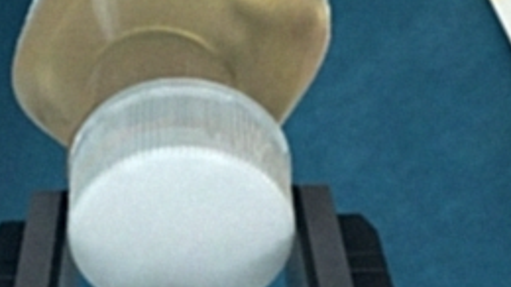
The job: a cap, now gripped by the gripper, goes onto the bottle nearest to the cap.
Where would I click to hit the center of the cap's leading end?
[179, 168]
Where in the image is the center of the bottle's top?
[154, 165]
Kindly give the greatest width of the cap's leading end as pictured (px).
220 px
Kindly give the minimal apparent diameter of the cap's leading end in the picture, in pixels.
174 px
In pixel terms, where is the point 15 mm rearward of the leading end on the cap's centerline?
[180, 226]
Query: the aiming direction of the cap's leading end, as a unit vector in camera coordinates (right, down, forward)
[0.01, -0.56, 0.83]
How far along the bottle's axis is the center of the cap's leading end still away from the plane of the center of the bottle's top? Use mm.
7.6 mm
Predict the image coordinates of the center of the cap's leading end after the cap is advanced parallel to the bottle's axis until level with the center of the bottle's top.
[181, 145]
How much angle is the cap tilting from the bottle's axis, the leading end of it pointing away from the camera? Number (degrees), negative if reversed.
-5
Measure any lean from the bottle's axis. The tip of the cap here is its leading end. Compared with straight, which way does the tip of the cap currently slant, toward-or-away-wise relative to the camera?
Toward the camera
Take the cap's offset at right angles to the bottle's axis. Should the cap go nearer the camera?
No
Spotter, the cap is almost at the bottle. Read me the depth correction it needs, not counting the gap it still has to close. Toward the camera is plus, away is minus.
-4.8 mm
